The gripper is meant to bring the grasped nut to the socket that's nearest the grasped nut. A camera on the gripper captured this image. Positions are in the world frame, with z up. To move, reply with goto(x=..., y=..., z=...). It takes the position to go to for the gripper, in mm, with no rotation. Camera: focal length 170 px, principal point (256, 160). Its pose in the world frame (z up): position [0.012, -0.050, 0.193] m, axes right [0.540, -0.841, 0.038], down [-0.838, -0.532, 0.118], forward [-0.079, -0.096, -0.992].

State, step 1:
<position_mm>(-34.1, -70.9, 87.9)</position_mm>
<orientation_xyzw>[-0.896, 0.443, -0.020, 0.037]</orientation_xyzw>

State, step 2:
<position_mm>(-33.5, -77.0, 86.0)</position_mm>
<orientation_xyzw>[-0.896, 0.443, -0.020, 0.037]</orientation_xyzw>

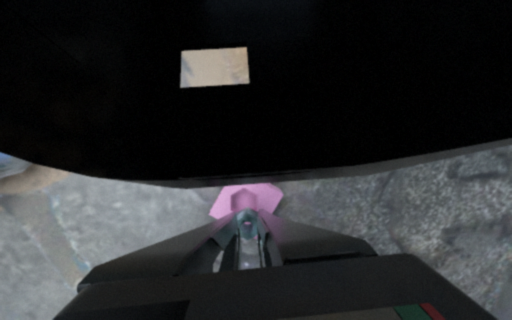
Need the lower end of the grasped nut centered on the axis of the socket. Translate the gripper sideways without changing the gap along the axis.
goto(x=-30.1, y=-71.2, z=86.0)

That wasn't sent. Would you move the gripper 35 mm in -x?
goto(x=-68.5, y=-77.0, z=86.0)

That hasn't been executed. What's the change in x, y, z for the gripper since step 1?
(0.6, -6.1, -1.9)

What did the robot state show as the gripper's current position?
(-33.5, -77.0, 86.0)

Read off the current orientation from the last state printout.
[-0.896, 0.443, -0.020, 0.037]
